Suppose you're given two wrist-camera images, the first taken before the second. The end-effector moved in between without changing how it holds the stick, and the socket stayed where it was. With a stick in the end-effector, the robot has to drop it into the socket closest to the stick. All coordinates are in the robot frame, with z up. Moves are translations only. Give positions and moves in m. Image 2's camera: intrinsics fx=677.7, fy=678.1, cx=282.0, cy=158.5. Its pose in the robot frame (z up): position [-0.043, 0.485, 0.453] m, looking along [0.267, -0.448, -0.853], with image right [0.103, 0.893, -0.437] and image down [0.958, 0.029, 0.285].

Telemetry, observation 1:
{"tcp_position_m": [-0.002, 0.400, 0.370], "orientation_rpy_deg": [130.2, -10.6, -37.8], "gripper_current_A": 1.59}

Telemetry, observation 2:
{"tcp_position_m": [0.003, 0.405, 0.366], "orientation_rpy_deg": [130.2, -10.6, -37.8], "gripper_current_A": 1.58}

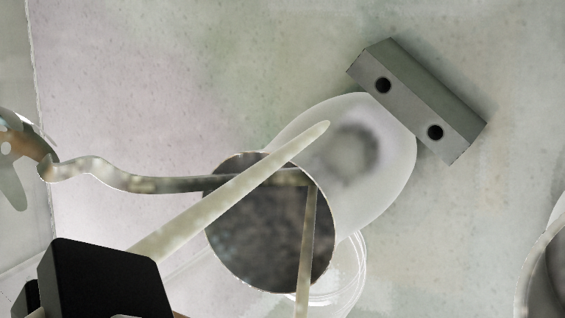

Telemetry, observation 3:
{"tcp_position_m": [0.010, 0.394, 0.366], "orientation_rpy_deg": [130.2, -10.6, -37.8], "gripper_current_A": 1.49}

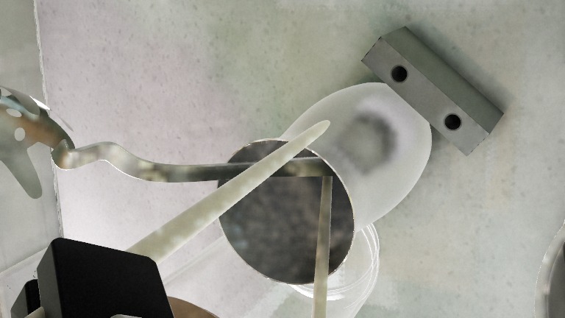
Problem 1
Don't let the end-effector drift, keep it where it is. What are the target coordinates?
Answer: [0.010, 0.394, 0.366]
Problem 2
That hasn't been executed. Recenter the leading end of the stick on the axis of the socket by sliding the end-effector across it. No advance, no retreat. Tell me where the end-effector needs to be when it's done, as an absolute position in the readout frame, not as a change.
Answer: [0.007, 0.396, 0.366]
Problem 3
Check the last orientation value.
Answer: [130.2, -10.6, -37.8]
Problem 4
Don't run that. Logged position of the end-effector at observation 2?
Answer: [0.003, 0.405, 0.366]
